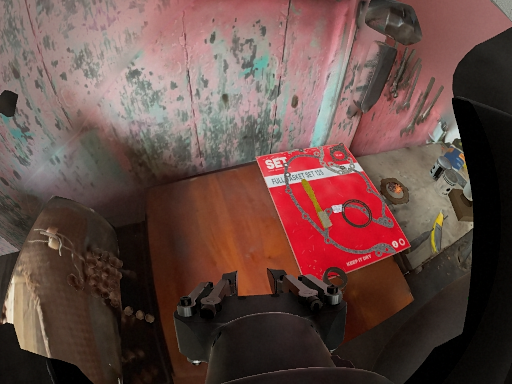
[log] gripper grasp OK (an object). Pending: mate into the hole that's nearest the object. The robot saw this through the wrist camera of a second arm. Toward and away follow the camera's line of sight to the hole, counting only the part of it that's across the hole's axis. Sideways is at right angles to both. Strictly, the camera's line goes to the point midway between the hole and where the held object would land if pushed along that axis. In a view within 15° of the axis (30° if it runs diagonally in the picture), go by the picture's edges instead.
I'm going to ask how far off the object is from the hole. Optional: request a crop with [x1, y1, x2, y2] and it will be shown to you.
[412, 160, 512, 260]
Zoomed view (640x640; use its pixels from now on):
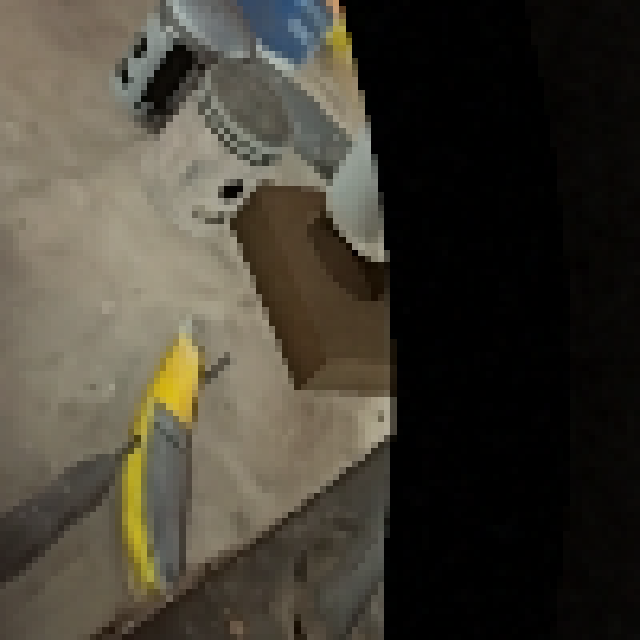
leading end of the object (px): (368, 222)
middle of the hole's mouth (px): (347, 254)
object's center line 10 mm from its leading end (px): (377, 208)
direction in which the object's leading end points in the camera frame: [0.09, 0.70, 0.71]
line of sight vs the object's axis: 59.3 degrees
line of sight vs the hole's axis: 60.2 degrees

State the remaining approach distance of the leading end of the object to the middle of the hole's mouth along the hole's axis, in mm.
Unclear from this far: about 15 to 102 mm. A closer look would help.
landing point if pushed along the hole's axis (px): (340, 252)

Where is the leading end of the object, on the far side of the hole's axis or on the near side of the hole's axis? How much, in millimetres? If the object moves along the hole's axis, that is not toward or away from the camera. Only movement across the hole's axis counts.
Unclear from this view: probably between 8.0 mm to the near side and 20.0 mm to the far side. I'd look again from closer, or from another side.

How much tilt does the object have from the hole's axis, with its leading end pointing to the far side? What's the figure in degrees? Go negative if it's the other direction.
+2.6
